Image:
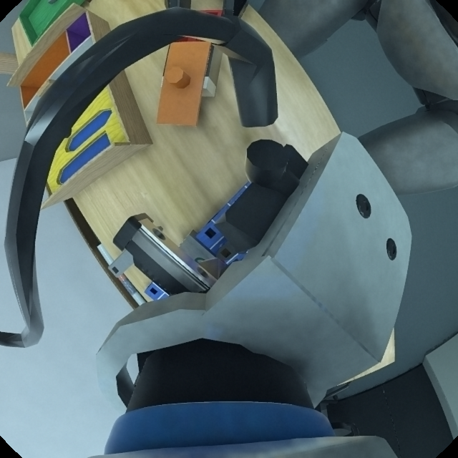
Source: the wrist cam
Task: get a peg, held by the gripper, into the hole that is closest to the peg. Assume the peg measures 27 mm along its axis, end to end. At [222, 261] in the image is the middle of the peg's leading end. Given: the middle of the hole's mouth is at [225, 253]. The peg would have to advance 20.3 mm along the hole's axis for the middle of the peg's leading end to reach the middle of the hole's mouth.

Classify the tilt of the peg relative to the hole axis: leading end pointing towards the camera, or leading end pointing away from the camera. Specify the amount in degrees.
Hard to tell from this view: somewhere between 2° towards and 66° away. I'd look again from closer, or from another side.
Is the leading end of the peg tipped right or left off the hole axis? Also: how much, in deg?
Can't tell exactly from this view: somewhere between 20° left and 48° right. I'd look again from closer, or from another side.
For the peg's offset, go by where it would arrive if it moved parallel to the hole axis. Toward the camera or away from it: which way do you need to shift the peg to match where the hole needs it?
Away
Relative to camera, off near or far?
Near
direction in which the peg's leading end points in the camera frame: [0.08, -0.30, 0.95]
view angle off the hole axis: 30°
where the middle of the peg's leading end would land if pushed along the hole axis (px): [225, 250]
